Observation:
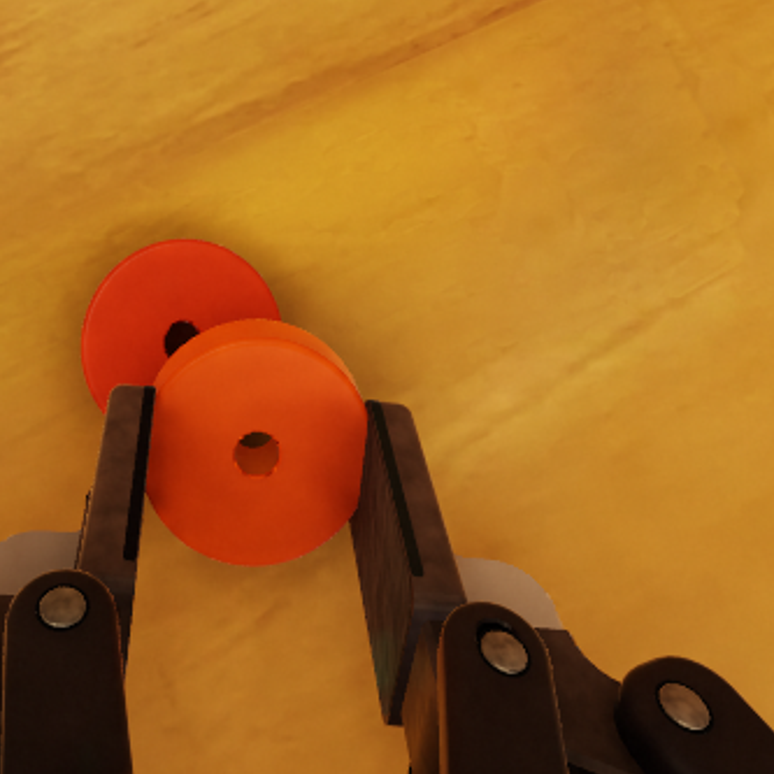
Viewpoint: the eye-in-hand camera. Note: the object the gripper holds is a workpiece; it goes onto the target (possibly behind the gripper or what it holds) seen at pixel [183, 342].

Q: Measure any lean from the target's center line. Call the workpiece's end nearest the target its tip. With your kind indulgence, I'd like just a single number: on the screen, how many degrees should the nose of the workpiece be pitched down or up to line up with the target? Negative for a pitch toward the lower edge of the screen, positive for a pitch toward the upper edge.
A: -19°
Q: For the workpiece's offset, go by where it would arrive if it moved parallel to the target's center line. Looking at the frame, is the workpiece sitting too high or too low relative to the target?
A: Too low
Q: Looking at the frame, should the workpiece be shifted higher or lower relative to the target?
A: Higher
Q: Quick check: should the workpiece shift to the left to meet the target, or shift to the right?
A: It should shift to the left.
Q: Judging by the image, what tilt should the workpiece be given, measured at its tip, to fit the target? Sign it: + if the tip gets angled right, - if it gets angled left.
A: -5°
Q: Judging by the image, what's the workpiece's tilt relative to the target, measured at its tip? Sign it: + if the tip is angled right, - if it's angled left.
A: 5°
